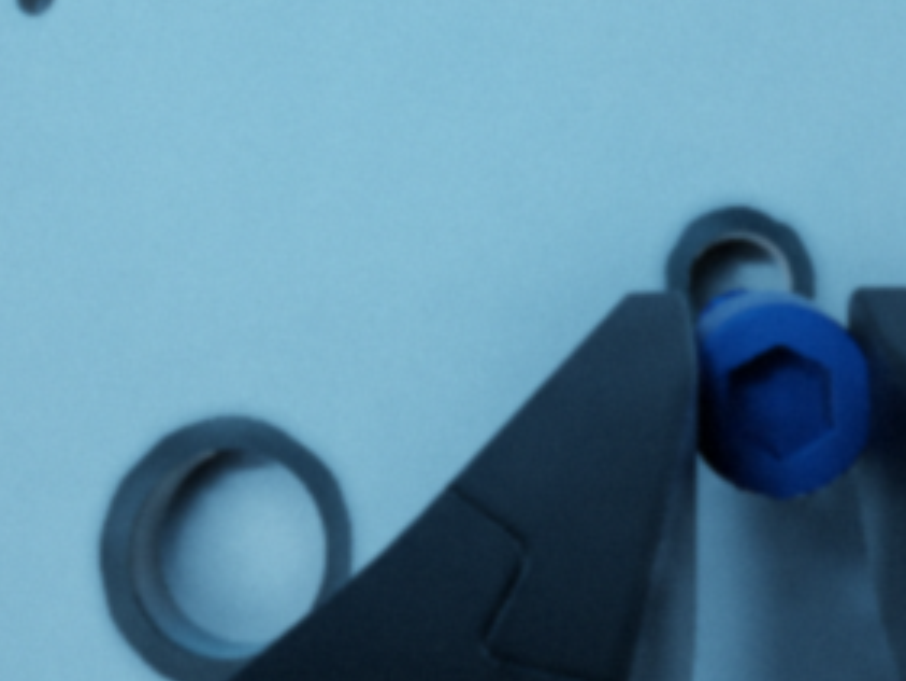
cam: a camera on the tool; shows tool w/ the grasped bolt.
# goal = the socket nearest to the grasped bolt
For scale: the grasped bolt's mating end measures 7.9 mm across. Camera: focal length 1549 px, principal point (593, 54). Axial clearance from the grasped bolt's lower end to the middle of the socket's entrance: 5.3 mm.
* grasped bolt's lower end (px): (742, 337)
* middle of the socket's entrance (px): (739, 282)
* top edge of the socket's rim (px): (739, 230)
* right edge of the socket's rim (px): (792, 282)
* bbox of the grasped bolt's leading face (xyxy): [694, 288, 791, 386]
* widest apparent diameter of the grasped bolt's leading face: 99 px
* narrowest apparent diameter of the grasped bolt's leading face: 96 px
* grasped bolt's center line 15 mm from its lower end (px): (760, 368)
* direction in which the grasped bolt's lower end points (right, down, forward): [0.01, 0.04, 1.00]
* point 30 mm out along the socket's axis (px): (749, 262)

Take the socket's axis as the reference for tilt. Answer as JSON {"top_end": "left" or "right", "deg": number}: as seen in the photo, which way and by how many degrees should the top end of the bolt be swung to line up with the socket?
{"top_end": "left", "deg": 3}

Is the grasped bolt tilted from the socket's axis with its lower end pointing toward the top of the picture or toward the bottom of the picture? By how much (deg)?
9 degrees up

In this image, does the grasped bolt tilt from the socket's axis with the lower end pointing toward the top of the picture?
yes

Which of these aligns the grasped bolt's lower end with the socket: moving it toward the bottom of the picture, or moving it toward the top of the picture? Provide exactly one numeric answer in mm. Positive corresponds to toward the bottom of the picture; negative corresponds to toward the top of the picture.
-5

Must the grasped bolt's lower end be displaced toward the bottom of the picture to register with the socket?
no
